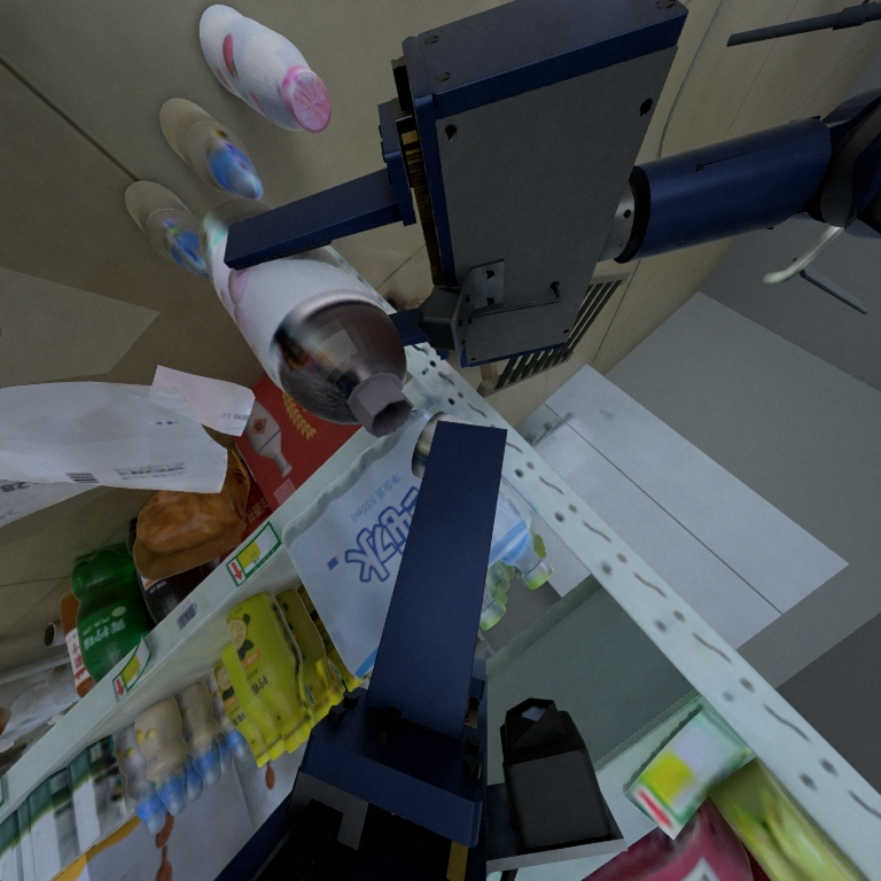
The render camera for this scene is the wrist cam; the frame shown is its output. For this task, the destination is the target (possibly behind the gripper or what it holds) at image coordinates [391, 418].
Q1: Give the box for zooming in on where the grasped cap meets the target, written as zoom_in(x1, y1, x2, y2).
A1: zoom_in(320, 360, 490, 530)
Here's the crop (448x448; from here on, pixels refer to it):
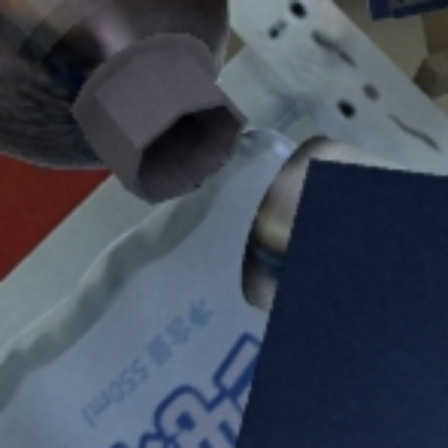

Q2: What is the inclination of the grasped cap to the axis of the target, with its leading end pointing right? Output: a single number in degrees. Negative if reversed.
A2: -24

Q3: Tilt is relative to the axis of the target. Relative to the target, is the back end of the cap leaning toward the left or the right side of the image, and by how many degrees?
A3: Toward the right side, 24 degrees

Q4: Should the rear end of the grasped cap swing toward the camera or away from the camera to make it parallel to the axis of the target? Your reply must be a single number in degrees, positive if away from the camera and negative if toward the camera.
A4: +1

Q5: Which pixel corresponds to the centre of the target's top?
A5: (189, 153)

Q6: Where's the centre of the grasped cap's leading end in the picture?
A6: (292, 222)

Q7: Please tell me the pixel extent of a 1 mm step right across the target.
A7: 5.4

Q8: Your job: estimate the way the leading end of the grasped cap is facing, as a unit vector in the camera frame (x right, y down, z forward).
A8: [-0.87, -0.37, 0.33]

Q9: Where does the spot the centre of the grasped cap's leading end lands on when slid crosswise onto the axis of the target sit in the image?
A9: (266, 247)

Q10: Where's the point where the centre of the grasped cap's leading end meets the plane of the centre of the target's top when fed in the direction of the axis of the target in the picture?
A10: (213, 129)
